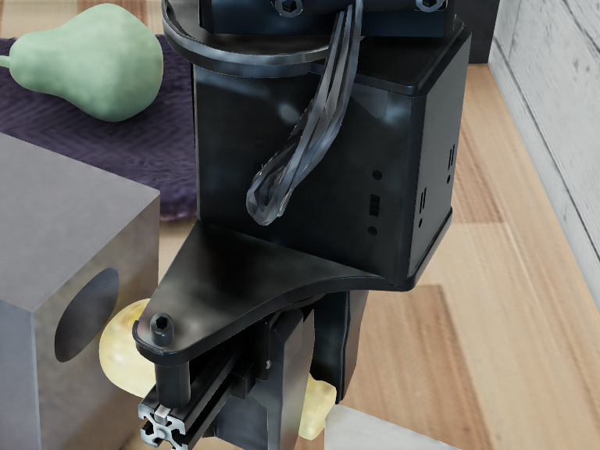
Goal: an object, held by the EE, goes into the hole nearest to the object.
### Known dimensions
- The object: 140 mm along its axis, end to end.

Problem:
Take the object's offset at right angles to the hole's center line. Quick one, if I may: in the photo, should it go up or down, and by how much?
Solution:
Up, 1.1 mm
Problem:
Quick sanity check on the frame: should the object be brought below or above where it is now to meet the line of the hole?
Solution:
Above
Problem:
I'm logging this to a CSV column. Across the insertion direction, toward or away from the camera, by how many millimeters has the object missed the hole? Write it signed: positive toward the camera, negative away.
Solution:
-11.3
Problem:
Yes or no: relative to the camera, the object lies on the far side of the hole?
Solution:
Yes
